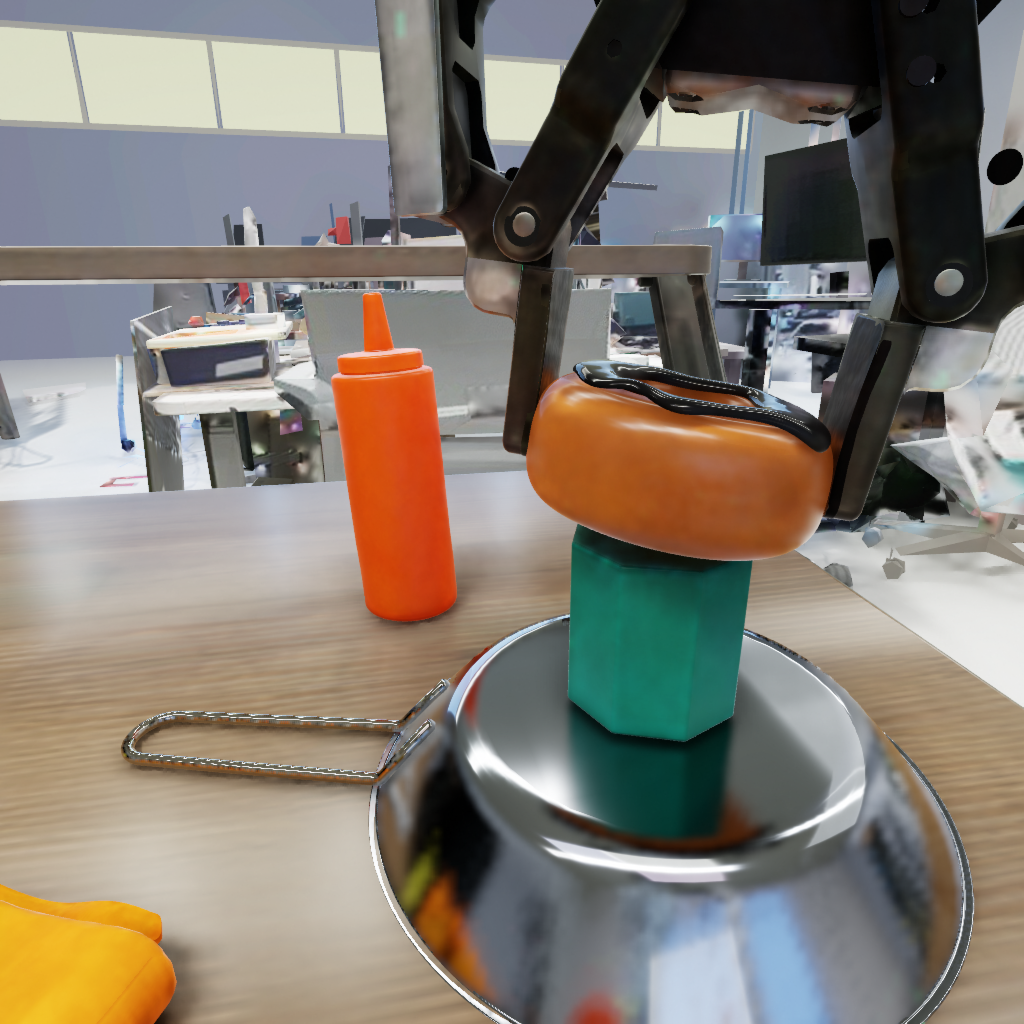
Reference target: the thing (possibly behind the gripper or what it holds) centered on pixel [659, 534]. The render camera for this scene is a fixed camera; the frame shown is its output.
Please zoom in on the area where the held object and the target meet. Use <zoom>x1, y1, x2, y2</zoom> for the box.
<zoom>490, 350, 930, 790</zoom>
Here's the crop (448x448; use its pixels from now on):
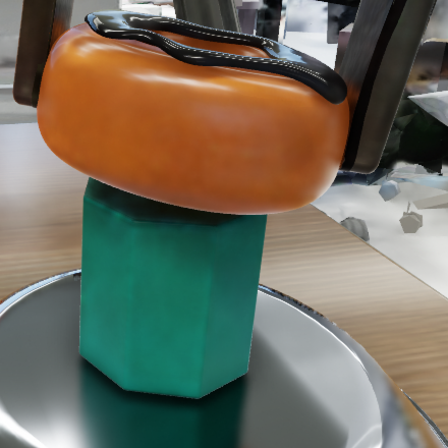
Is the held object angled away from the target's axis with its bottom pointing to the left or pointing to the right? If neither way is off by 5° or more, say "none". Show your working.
Bottom at (175, 164)
20 mm back along its center line: (195, 73)
If it were straight, that would be at (181, 71)
The difference has a component of 14.2 px to the right
At about 5.05 px/mm, that's 14.2 / 5.05 = 2.8 mm
Its upper end leans asin(2.8 / 20) = 8° that way, so its bottom points to the left
So: Left
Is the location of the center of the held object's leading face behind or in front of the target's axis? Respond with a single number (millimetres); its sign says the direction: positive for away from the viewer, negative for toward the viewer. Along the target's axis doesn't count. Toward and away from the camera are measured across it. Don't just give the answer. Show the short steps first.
Bottom at (175, 164), target at (172, 187)
Gap along the axis ≈ 5.4 mm
Pushed straight on, it lands at (173, 187)
Its miss has a component of 0.4 px away from the viewer
Scale that way ≈ 1.69 px/mm
Offset = 0.4 / 1.69 = 0.2 mm
So: +0.2
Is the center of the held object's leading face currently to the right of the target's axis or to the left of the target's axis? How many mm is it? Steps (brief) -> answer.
Bottom at (175, 164), target at (172, 187)
Gap along the axis ≈ 5.4 mm
Pushed straight on, it lands at (173, 187)
Its miss has a component of 1.0 px to the right
Scale that way ≈ 4.74 px/mm
Offset = 1.0 / 4.74 = 0.2 mm
So: Right, 0.2 mm
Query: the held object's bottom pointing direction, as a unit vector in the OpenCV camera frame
[-0.13, 0.92, 0.36]
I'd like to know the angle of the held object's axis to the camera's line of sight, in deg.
71°
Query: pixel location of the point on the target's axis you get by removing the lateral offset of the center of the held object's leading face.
(174, 164)
